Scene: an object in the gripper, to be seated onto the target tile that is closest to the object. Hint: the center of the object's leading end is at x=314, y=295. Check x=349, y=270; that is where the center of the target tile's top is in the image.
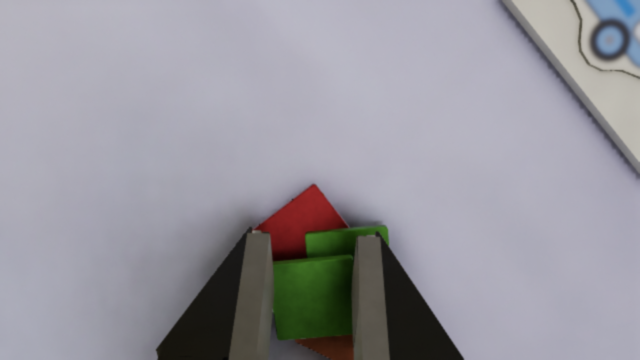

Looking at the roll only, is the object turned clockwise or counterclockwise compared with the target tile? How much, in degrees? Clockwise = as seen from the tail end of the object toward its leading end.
1.3° counterclockwise

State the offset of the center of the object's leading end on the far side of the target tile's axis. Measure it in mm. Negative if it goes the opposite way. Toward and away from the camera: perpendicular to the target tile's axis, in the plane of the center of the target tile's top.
6.1

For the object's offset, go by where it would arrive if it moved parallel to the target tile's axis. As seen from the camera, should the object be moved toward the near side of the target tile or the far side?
near

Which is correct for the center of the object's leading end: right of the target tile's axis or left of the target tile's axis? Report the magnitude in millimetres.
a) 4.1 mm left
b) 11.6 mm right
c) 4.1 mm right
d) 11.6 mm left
d

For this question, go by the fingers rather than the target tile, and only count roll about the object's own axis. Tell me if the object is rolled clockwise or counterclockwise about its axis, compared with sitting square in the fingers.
counterclockwise

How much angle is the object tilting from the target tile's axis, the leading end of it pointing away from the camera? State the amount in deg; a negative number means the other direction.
-5.6

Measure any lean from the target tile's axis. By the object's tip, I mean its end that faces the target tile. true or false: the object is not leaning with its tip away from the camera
true

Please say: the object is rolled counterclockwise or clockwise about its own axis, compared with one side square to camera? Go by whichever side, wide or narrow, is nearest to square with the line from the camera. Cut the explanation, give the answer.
counterclockwise

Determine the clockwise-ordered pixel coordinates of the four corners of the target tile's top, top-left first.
x=304, y=233, x=388, y=226, x=393, y=305, x=311, y=312

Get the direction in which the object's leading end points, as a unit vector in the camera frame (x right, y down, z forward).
[0.01, -0.27, 0.96]

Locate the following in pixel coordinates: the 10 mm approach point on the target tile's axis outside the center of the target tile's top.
x=351, y=282

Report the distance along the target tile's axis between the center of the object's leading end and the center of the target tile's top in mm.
2.6 mm

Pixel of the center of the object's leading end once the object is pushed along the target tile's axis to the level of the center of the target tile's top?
x=314, y=292
